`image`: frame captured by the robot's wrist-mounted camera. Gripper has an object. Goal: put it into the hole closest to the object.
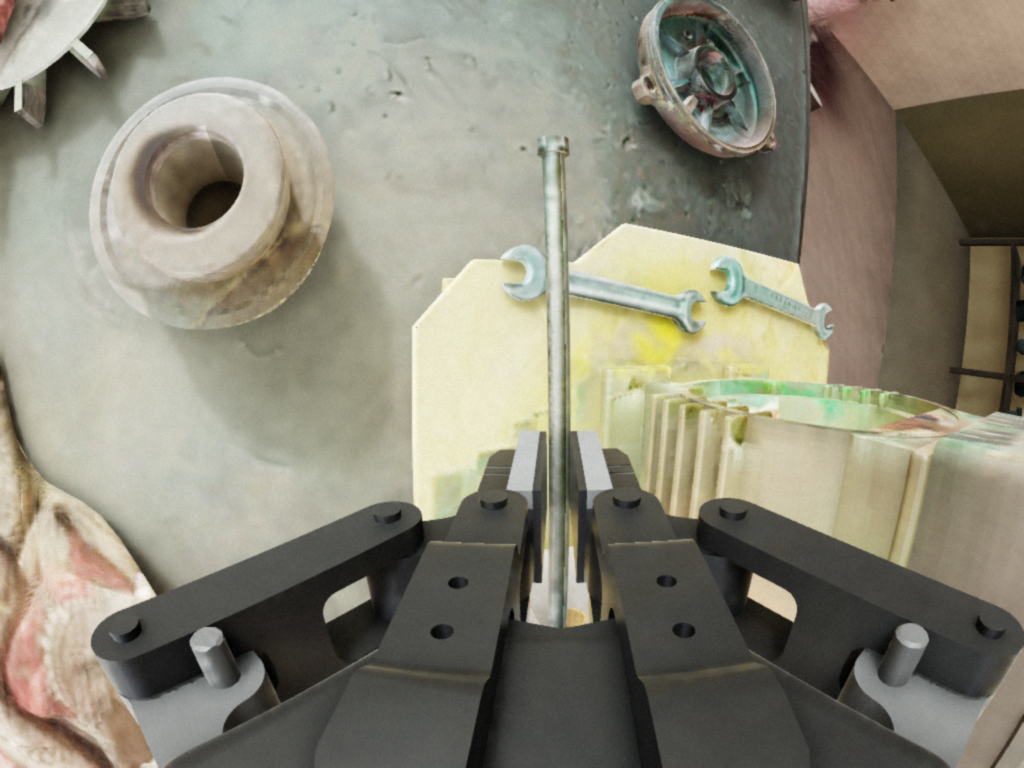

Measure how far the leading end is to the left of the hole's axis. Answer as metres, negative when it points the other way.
0.0032

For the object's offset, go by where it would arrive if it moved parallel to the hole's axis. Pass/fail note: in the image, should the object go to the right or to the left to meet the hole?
To the right

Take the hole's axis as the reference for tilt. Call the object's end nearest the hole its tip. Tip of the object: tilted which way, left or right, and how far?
2° to the right

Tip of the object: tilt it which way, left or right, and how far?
2° to the left

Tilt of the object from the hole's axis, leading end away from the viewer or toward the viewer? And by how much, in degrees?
Away, 3°

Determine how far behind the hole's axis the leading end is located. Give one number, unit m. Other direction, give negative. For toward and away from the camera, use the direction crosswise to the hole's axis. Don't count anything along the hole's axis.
-0.0061

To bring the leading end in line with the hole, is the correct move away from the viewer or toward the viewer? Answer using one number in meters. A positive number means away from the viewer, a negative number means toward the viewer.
0.0061

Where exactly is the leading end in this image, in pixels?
(557, 623)

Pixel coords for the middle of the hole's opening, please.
(568, 617)

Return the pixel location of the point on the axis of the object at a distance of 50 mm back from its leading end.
(559, 471)

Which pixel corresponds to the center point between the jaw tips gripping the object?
(558, 476)

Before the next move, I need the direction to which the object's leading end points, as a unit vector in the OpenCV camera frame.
[0.02, 0.99, 0.16]

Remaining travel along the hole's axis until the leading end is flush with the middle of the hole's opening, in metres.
0.0017 m

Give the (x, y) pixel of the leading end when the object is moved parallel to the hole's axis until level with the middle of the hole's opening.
(557, 627)

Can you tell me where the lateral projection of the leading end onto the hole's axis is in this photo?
(568, 613)

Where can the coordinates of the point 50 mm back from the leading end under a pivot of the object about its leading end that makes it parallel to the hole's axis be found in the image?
(566, 468)
